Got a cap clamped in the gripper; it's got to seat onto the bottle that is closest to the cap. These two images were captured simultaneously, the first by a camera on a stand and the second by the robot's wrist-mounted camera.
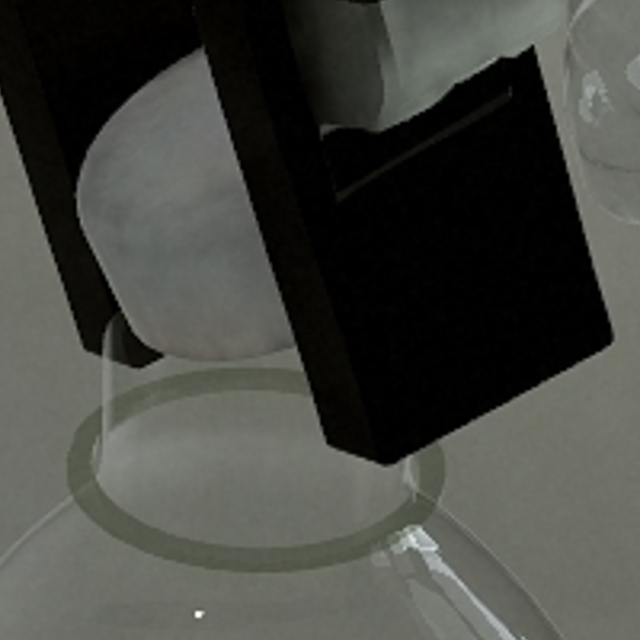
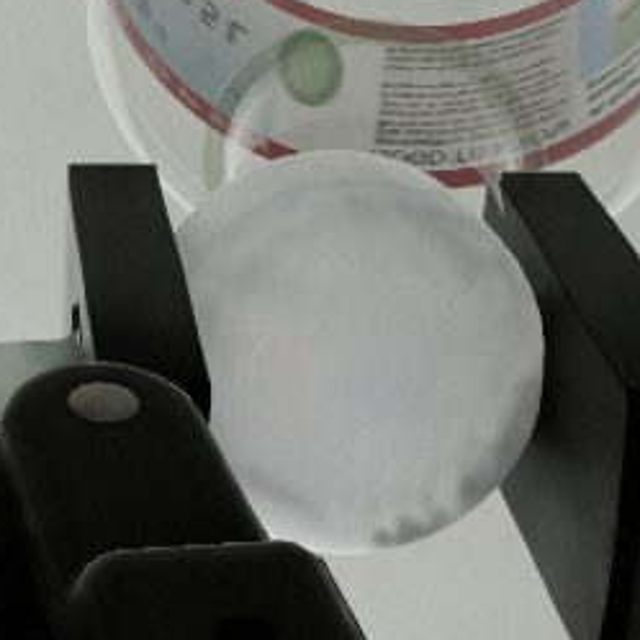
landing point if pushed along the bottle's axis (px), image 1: [306, 338]
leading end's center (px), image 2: [327, 332]
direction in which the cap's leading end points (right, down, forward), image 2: [0.02, -0.17, 0.98]
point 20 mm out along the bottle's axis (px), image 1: [264, 100]
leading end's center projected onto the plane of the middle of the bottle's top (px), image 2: [338, 272]
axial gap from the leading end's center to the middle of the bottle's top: 8.2 mm
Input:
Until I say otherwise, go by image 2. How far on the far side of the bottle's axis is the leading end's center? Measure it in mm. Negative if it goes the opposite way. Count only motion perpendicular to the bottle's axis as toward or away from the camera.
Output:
3.4
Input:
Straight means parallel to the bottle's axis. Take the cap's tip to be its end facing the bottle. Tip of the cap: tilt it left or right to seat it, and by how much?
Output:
Right by 12°
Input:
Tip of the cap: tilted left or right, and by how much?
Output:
Left by 12°
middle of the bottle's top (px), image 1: [258, 344]
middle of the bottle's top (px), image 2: [358, 239]
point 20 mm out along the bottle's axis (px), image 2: [333, 396]
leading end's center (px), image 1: [309, 240]
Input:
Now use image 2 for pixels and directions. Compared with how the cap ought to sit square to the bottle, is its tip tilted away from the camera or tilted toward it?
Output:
Away from the camera
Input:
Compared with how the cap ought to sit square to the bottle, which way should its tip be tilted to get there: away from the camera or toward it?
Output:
Toward it
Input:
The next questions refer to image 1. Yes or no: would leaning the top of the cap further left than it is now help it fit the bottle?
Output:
no
